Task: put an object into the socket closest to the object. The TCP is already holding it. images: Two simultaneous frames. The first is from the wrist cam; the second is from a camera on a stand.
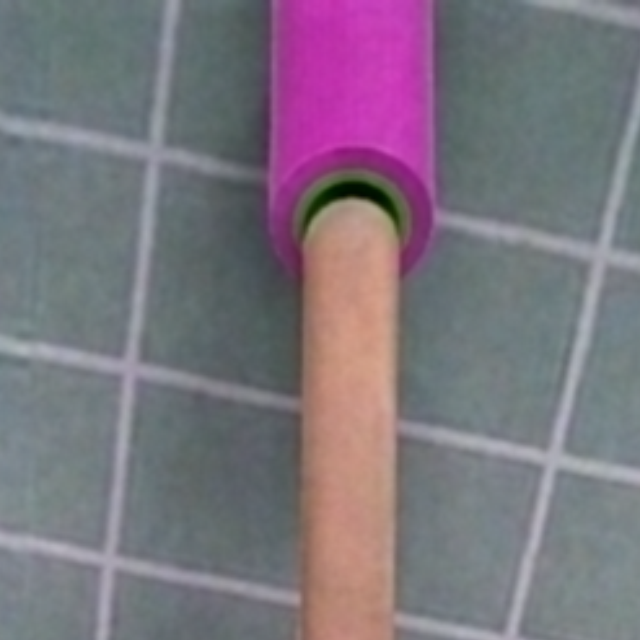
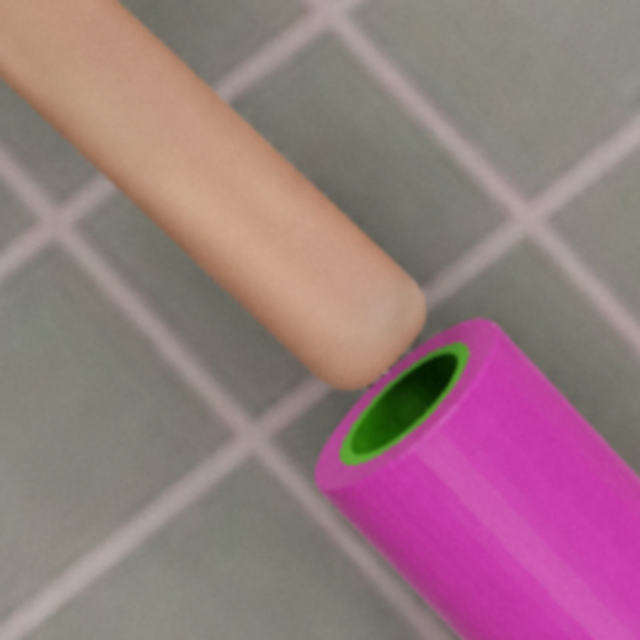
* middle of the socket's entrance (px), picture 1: (351, 227)
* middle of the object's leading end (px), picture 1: (351, 223)
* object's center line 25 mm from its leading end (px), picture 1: (350, 381)
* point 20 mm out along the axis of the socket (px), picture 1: (351, 332)
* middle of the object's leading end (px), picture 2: (393, 355)
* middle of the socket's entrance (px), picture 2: (404, 403)
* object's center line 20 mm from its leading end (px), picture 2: (264, 233)
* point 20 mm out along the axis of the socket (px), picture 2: (288, 281)
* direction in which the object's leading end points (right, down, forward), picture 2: [0.73, 0.68, 0.11]
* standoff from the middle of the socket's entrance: 7.1 mm
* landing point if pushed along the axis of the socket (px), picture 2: (435, 399)
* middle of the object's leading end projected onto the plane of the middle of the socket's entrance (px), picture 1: (351, 184)

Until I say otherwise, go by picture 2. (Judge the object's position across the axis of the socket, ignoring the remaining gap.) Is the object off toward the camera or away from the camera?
toward the camera

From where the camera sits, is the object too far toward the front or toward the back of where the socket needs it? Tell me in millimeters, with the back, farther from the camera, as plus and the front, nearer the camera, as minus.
-6.8 mm

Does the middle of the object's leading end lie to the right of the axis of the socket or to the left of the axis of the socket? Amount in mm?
2.9 mm right

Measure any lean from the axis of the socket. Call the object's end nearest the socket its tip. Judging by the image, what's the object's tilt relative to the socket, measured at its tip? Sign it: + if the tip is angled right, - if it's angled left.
3°

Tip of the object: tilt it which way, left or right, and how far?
3° to the left

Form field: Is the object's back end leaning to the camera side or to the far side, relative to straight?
The back end leans 9° to the far side.
